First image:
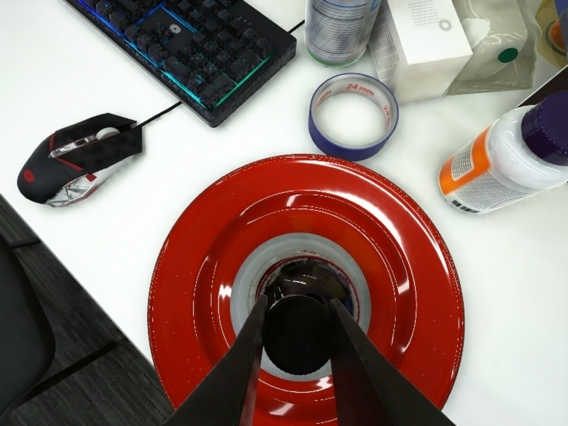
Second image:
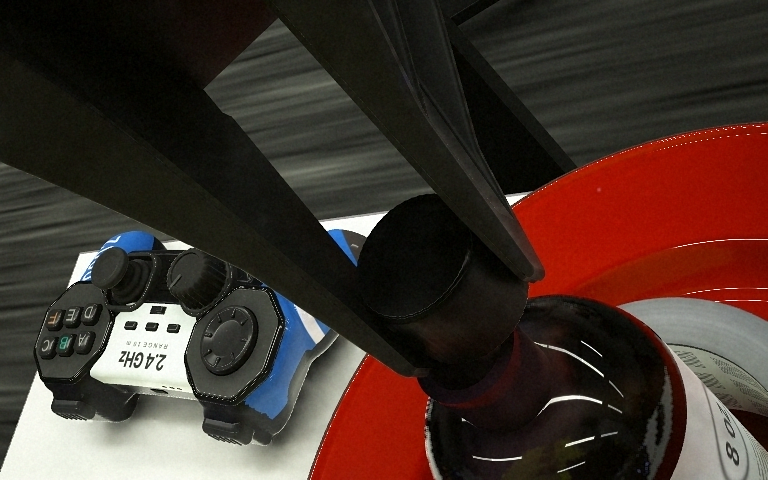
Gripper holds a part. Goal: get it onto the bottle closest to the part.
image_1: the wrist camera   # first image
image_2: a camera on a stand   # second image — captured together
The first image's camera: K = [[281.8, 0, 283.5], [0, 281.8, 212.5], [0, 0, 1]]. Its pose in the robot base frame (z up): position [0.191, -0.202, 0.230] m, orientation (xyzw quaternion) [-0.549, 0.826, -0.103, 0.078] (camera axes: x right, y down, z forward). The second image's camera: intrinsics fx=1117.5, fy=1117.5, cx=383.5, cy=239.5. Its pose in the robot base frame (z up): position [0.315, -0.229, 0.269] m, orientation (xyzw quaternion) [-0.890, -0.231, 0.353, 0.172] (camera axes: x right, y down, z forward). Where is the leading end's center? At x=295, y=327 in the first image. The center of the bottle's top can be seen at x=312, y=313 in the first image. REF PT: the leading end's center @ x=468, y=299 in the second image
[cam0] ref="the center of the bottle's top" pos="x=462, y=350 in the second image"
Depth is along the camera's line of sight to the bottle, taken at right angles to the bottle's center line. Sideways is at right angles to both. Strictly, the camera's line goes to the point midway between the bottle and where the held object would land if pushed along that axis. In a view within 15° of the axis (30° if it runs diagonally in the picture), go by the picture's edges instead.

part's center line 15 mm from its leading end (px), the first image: x=298, y=331
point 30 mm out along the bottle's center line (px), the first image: x=319, y=320
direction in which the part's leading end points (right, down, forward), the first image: [-0.03, 0.29, 0.96]
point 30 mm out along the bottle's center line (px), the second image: x=377, y=281
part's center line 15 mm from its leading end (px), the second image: x=427, y=268
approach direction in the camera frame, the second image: [0.55, 0.47, 0.69]
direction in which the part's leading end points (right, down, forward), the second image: [0.57, 0.42, 0.71]
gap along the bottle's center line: 3.9 mm
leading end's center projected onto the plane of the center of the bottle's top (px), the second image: x=478, y=308
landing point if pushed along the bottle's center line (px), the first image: x=295, y=326

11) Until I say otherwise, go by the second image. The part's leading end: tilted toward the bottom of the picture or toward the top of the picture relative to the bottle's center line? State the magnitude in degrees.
3.0° up

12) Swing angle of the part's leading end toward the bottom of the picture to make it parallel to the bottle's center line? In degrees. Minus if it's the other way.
3.0

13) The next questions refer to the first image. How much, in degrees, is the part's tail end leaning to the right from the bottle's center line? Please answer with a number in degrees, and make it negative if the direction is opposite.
2.7

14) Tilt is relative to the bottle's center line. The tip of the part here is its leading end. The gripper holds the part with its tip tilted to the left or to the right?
The tip is tilted to the left.
